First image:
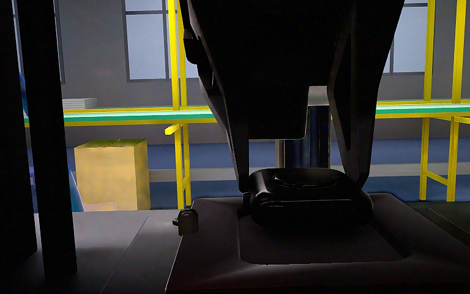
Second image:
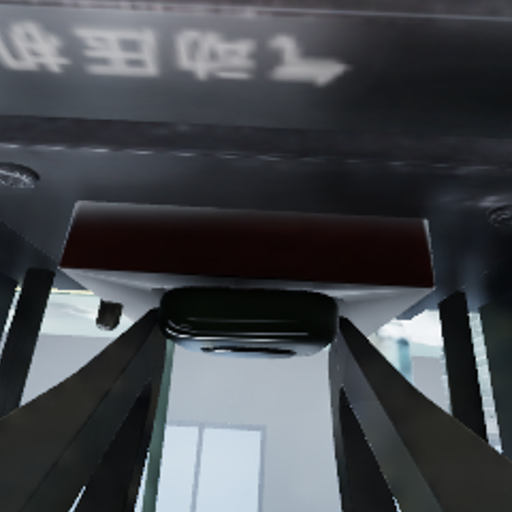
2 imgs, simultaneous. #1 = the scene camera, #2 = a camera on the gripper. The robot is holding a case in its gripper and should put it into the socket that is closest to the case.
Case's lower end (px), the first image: x=303, y=207
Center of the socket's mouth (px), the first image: x=310, y=227
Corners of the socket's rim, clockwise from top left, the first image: x=233, y=205, x=359, y=201, x=424, y=260, x=235, y=265
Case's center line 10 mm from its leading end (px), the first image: x=304, y=180
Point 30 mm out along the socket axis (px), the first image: x=310, y=132
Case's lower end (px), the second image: x=250, y=304
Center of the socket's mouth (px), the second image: x=249, y=311
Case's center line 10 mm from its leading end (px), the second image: x=248, y=348
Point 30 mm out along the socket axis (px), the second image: x=240, y=440
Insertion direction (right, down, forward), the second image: [0.05, -0.86, 0.50]
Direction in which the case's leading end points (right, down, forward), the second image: [0.03, -0.88, 0.48]
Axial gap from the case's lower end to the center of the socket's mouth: 1 mm
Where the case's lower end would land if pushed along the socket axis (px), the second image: x=251, y=299
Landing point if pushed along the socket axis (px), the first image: x=303, y=210
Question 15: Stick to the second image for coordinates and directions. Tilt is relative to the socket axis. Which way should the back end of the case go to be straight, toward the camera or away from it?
Toward the camera, by 2°.
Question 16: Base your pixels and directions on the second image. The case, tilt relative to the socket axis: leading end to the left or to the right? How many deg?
Left, 1 deg
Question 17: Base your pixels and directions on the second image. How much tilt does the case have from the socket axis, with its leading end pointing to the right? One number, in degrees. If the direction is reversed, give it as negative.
-1
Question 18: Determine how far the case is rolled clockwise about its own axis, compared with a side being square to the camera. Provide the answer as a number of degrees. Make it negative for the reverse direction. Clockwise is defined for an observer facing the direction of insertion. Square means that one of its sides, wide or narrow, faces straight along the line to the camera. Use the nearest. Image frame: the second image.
-2
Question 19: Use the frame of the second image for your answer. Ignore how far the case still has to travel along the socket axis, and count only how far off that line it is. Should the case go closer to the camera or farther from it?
Farther
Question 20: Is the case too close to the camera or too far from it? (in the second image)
Too close
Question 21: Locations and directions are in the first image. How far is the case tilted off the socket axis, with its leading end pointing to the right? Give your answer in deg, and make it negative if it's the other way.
-1
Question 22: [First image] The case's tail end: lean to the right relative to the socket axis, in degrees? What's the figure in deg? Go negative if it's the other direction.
1
